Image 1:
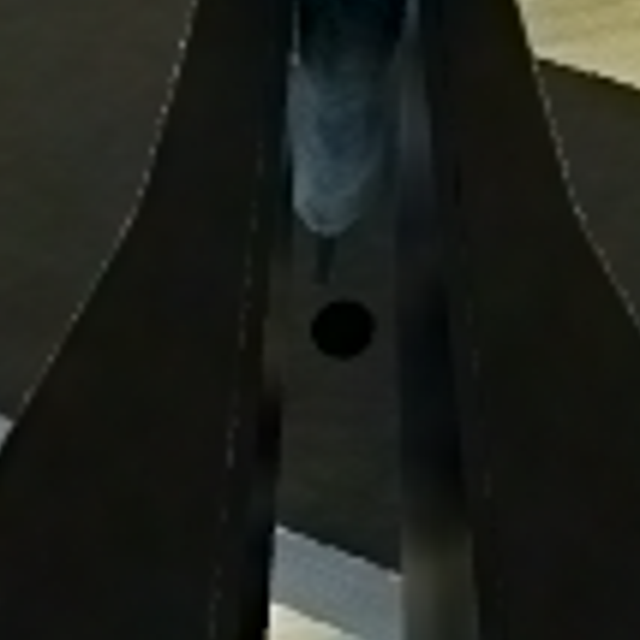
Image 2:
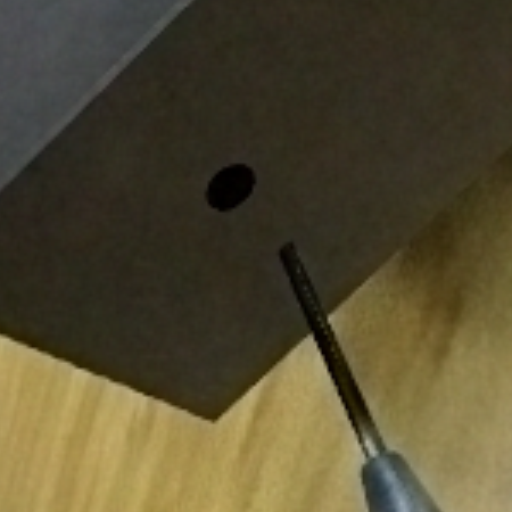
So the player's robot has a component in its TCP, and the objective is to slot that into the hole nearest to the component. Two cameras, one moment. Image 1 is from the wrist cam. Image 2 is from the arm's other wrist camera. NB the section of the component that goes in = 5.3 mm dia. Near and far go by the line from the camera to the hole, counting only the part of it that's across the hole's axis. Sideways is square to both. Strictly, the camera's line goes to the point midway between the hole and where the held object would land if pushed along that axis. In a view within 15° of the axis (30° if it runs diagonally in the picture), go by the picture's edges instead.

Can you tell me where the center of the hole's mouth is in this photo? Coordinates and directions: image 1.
(342, 328)

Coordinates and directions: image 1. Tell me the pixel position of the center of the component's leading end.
(320, 287)

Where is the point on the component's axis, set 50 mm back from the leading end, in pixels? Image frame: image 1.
(338, 113)

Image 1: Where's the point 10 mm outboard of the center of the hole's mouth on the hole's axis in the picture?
(327, 289)

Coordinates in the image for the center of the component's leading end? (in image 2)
(284, 247)

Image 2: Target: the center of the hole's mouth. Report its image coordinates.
(230, 187)

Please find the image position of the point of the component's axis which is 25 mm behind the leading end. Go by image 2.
(380, 463)

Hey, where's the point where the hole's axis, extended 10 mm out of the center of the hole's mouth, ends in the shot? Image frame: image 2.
(278, 243)

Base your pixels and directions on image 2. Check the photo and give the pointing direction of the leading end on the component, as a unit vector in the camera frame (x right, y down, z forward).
[-0.36, -0.76, 0.55]

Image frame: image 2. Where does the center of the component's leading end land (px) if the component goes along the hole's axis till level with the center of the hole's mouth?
(231, 184)

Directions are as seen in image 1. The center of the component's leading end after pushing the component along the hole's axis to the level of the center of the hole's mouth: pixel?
(338, 331)

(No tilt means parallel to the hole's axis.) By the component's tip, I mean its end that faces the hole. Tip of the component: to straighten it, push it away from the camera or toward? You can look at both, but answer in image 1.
Toward

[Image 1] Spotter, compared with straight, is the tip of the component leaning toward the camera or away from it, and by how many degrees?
Away from the camera, 11°

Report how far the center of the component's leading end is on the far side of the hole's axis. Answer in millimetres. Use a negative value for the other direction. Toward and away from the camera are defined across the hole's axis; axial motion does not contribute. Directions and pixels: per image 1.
0

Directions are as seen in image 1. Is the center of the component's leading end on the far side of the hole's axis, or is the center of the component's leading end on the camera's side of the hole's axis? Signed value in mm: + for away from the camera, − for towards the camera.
0

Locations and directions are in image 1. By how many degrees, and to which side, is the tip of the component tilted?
7° to the left

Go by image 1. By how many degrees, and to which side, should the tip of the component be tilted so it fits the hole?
7° to the right
